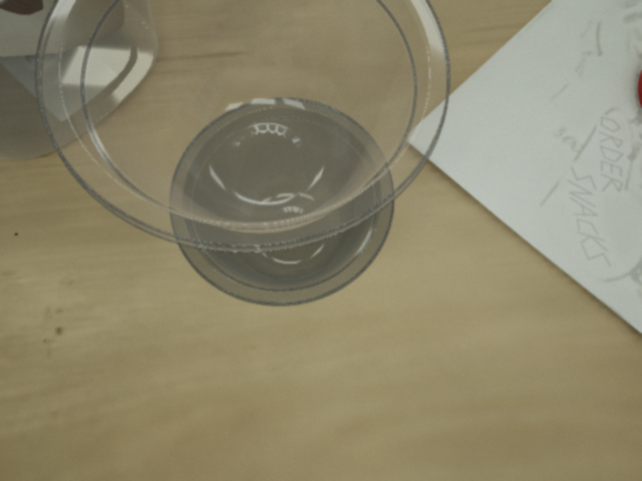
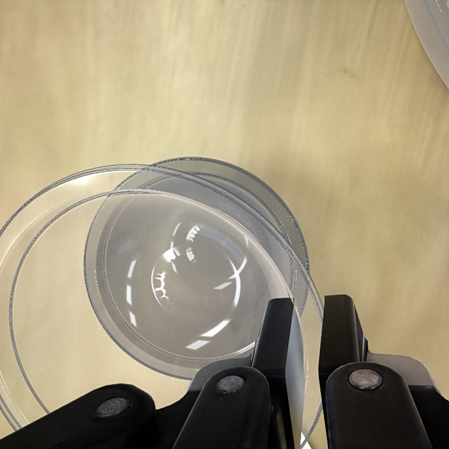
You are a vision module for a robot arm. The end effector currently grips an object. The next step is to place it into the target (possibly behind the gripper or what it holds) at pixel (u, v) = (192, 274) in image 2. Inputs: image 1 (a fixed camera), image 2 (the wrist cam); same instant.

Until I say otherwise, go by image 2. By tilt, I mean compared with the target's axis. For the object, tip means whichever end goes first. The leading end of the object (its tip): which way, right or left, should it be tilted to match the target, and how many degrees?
Left, 3°
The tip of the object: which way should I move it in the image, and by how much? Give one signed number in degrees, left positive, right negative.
3°
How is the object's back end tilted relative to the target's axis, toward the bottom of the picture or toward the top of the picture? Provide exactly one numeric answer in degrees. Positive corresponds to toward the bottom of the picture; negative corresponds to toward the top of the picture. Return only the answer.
3
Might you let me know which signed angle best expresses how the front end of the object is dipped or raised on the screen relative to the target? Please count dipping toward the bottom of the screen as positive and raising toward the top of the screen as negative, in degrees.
-3°
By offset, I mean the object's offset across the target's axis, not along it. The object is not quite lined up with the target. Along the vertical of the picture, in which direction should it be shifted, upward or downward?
Downward
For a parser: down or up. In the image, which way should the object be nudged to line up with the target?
down
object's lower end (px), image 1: (267, 158)
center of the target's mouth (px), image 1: (282, 191)
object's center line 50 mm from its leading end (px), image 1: (253, 62)
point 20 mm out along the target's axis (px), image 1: (277, 169)
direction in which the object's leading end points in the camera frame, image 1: [-0.07, 0.26, 0.96]
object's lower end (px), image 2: (191, 283)
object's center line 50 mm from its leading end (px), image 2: (143, 346)
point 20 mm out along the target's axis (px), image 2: (180, 288)
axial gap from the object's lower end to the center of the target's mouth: 21.4 mm
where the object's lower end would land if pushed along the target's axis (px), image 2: (202, 268)
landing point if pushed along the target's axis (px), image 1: (274, 183)
